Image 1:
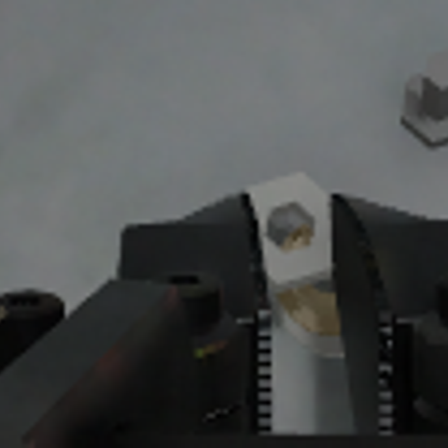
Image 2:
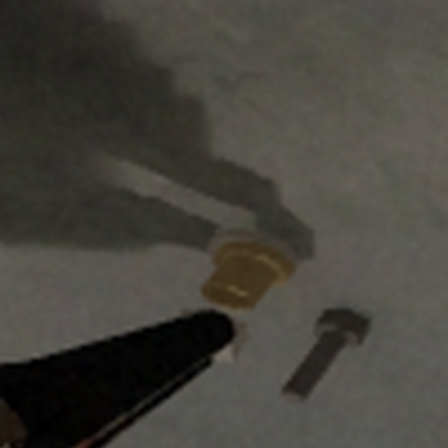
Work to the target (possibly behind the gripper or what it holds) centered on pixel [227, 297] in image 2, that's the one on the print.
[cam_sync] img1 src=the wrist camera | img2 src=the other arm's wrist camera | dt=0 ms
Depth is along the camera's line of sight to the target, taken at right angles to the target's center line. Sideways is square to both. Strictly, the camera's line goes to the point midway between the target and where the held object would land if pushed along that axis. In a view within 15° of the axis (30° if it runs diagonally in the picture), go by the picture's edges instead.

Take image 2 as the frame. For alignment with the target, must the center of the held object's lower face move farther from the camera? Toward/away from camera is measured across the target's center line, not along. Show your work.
Leading end at (216, 323), target at (227, 297)
Gap along the axis ≈ 7.7 mm
Pushed straight on, it lands at (242, 291)
Its miss has a component of 12.2 px closer to the camera
Scale that way ≈ 2.56 px/mm
Offset = 12.2 / 2.56 = 4.8 mm
Final answer: yes
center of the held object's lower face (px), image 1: (288, 237)
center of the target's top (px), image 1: (331, 263)
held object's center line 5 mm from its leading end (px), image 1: (290, 227)
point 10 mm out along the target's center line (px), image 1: (330, 246)
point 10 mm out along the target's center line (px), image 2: (193, 340)
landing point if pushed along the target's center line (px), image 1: (290, 251)
